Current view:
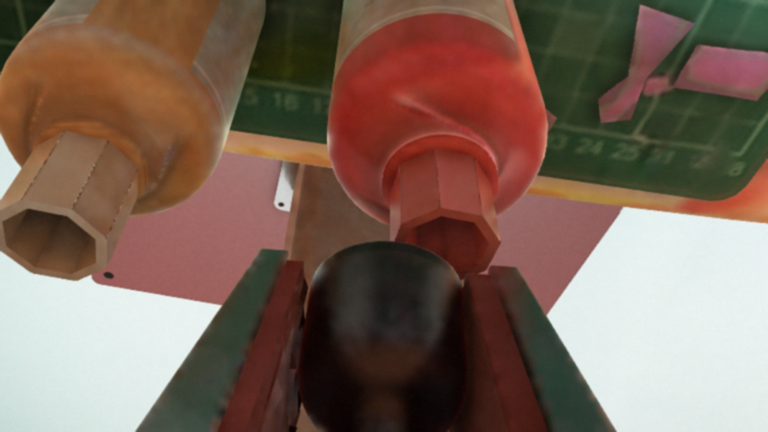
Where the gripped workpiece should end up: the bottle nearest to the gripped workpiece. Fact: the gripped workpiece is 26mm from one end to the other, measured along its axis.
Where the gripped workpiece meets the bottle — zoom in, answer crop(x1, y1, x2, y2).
crop(220, 102, 550, 432)
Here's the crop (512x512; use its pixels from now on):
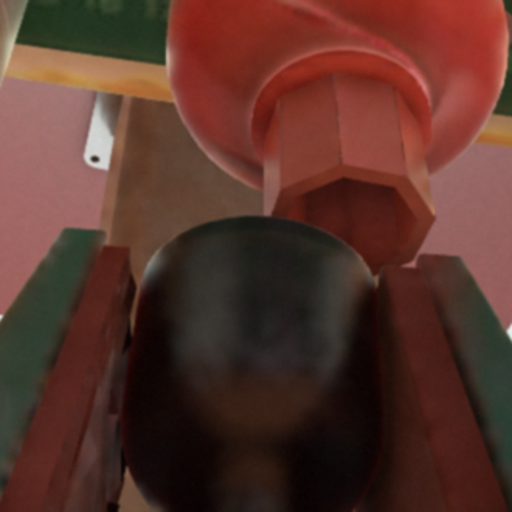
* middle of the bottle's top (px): [349, 226]
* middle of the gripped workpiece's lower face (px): [258, 296]
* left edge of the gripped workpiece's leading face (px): [141, 297]
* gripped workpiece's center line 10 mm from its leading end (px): [254, 399]
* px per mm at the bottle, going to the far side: 8.0
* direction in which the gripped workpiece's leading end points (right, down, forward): [0.04, -0.67, 0.74]
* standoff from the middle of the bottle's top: 7.8 mm
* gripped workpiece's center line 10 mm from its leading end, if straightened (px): [257, 400]
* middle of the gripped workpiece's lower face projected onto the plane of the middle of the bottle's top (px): [258, 226]
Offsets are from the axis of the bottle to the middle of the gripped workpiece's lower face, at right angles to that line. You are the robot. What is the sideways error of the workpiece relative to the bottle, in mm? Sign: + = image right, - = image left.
-7.8 mm
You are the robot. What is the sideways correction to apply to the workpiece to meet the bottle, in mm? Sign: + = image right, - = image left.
+7.8 mm
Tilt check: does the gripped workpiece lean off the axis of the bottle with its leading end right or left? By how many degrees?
2° right
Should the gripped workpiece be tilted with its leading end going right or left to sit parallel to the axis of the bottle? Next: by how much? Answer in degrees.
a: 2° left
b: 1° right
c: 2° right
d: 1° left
a
